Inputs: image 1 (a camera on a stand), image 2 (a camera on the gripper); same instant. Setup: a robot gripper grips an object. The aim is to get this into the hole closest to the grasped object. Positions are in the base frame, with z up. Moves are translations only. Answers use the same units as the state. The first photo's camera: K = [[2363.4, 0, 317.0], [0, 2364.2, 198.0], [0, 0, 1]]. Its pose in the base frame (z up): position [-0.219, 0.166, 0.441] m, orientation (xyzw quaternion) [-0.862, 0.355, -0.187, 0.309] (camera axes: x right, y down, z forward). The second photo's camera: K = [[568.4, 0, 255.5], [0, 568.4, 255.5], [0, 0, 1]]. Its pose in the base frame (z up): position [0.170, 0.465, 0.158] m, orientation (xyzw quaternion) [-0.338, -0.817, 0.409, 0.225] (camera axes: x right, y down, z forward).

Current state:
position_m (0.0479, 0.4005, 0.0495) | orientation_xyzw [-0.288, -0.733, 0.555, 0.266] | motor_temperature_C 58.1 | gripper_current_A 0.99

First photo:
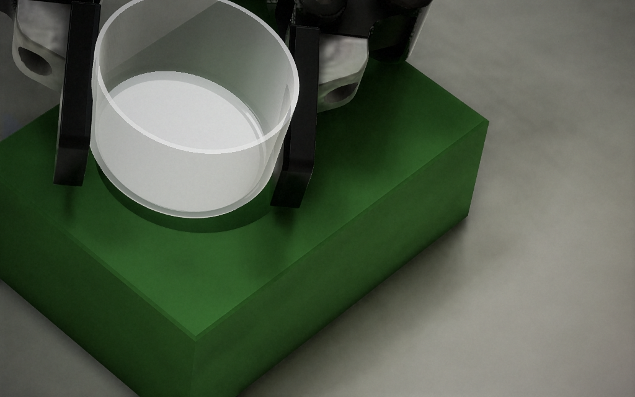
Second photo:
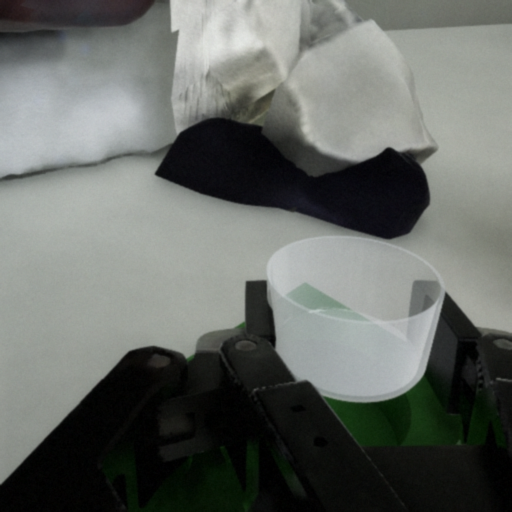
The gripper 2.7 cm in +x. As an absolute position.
(0.0749, 0.4005, 0.0495)
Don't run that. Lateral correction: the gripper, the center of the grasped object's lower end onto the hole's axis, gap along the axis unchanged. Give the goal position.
(0.0547, 0.4022, 0.0495)
